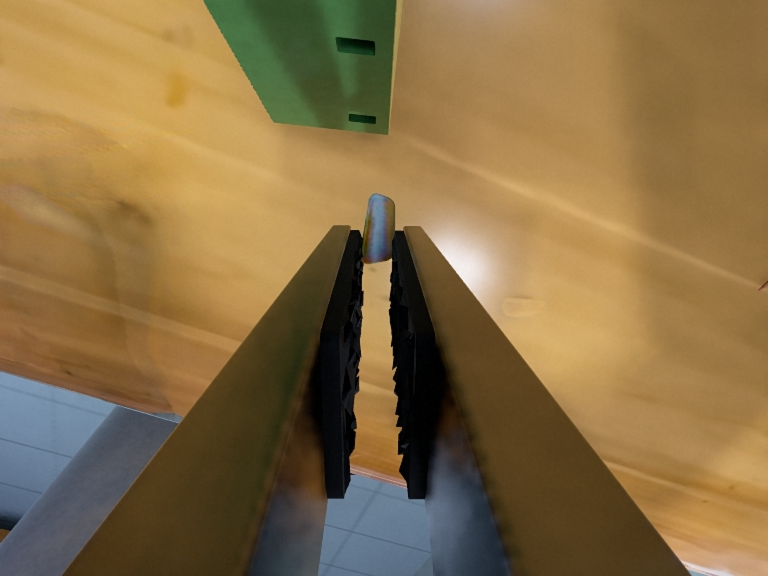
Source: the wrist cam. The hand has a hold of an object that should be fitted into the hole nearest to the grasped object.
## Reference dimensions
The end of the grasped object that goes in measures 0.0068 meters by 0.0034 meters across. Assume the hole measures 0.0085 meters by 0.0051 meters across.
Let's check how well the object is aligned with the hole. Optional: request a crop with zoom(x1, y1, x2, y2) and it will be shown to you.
zoom(150, 0, 550, 400)
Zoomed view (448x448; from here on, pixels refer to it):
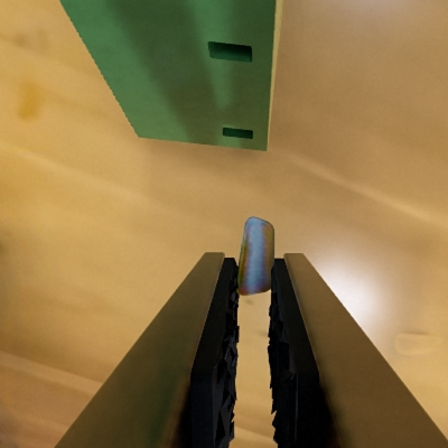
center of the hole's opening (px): (230, 52)
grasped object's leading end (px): (259, 217)
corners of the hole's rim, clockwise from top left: (207, 41), (252, 46), (252, 62), (210, 58)
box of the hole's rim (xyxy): [207, 41, 252, 62]
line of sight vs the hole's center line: 57.3°
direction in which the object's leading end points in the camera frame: [0.11, -0.99, -0.08]
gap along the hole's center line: 31.4 mm
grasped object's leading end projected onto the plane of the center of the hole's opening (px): (276, 59)
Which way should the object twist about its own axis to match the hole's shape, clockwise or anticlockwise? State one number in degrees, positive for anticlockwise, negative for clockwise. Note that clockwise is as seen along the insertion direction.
+8.4
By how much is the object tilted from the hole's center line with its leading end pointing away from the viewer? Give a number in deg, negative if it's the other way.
-7.1
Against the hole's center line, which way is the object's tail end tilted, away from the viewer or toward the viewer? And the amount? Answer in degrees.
7.1° away
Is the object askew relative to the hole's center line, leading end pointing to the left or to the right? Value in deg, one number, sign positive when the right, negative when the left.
-0.3
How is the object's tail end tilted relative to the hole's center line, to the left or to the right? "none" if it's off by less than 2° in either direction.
none
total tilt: 7.2°
